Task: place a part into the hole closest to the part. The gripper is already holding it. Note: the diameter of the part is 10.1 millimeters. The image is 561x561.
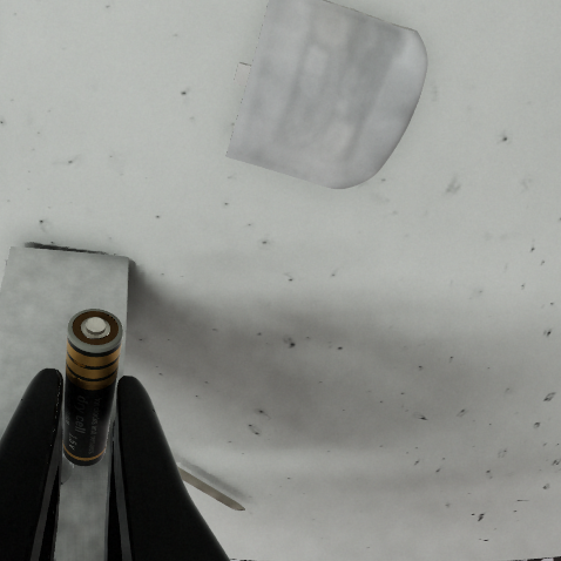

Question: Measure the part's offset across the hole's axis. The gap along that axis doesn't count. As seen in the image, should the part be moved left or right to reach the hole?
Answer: Left
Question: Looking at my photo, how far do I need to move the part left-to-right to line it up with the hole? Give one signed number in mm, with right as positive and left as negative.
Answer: -8.2 mm
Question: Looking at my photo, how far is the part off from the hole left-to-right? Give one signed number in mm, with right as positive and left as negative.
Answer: +8.2 mm
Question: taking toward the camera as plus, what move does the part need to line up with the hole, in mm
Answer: +2.2 mm
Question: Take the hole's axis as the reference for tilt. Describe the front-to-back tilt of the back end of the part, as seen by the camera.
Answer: Leaning away from the camera
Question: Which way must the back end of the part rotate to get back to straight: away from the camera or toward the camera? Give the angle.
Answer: Toward the camera, 8°
